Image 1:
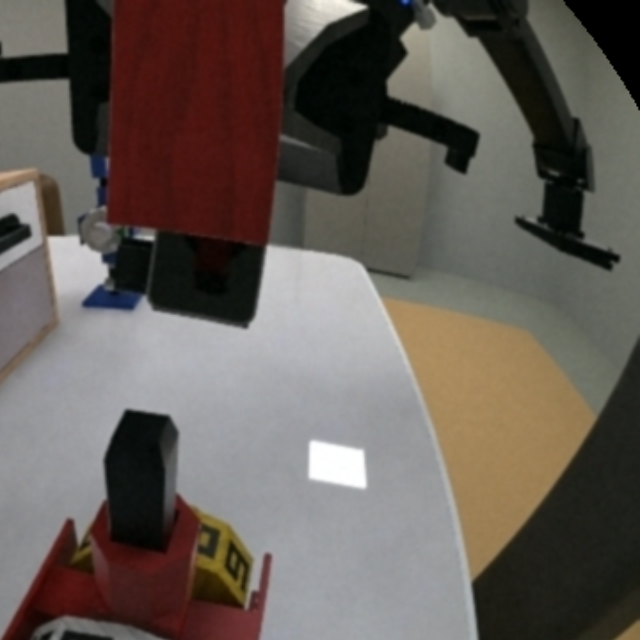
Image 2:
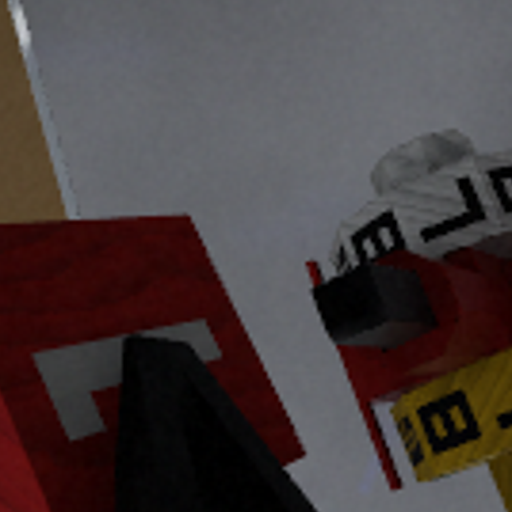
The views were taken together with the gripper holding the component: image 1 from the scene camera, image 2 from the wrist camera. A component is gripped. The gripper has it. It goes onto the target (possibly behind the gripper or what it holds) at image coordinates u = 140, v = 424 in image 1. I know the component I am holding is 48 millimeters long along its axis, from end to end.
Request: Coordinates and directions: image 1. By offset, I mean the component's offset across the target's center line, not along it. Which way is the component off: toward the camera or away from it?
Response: Away from the camera, 6.0 mm.
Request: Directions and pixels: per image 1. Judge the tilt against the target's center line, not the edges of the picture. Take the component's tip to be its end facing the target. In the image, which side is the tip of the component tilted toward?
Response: Left
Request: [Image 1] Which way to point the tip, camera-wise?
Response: Away from the camera.
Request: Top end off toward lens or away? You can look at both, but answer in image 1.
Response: away
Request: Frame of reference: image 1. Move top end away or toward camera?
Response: toward
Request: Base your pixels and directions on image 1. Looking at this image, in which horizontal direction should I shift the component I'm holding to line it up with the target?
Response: To the left.
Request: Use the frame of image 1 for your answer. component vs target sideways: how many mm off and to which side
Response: 10.2 mm, right
